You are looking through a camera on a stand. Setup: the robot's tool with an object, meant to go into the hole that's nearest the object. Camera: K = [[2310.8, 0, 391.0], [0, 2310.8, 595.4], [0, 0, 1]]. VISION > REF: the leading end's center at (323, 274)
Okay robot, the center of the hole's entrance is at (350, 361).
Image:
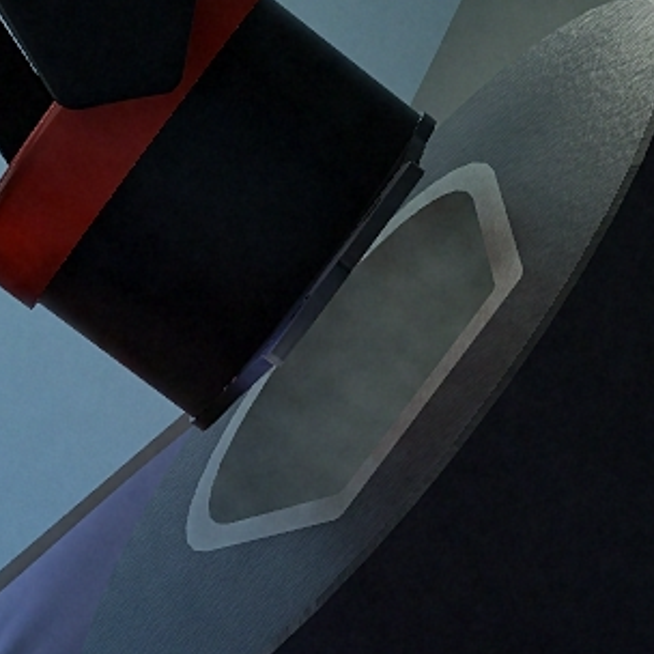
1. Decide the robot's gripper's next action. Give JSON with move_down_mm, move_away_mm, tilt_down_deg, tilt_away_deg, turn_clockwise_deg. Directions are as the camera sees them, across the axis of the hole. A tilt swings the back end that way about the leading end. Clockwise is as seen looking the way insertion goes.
{"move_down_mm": 6.5, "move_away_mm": -0.3, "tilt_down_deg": -1, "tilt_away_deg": -8, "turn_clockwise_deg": 0}

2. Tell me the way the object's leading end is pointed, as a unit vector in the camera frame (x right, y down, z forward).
[0.79, 0.59, 0.18]

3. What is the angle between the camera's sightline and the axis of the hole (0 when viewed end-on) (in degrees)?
76°

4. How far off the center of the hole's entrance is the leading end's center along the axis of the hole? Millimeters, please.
10 mm

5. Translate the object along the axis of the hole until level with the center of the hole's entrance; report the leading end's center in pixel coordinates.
(381, 321)
